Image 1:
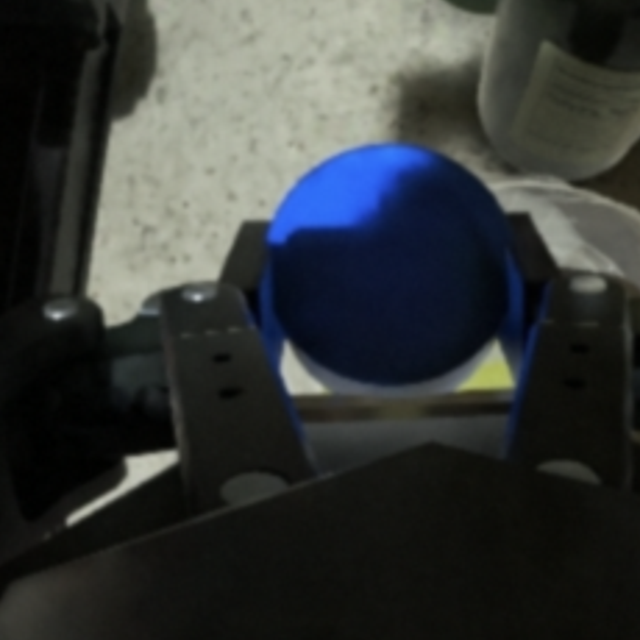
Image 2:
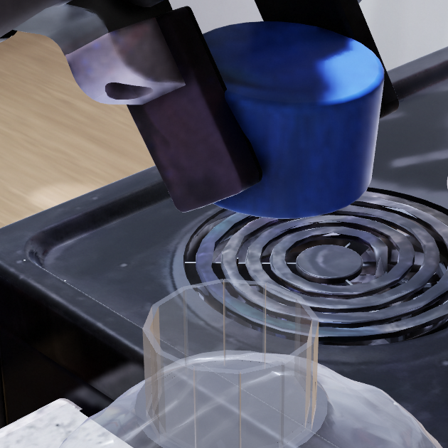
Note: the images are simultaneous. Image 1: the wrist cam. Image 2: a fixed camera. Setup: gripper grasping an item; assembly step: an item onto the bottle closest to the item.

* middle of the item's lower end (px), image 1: (391, 300)
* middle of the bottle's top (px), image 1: (506, 267)
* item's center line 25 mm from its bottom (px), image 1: (391, 260)
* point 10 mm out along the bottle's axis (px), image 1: (512, 256)
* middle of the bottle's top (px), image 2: (231, 323)
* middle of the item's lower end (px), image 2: (274, 171)
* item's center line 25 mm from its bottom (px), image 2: (282, 65)
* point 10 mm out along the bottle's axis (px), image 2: (231, 282)
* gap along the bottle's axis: 22 mm
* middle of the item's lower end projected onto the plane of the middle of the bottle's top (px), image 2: (273, 260)
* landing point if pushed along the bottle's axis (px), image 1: (389, 320)

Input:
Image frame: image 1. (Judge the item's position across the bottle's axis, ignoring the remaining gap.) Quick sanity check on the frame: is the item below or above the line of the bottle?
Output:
Below

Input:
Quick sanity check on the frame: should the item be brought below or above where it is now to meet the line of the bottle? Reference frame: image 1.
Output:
Above

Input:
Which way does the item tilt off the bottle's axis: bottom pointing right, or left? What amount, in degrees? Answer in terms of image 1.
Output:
right, 1°

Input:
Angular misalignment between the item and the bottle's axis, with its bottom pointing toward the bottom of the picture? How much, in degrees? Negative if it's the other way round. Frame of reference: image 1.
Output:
4

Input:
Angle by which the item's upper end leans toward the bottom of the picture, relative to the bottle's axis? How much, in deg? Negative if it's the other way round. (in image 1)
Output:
-4
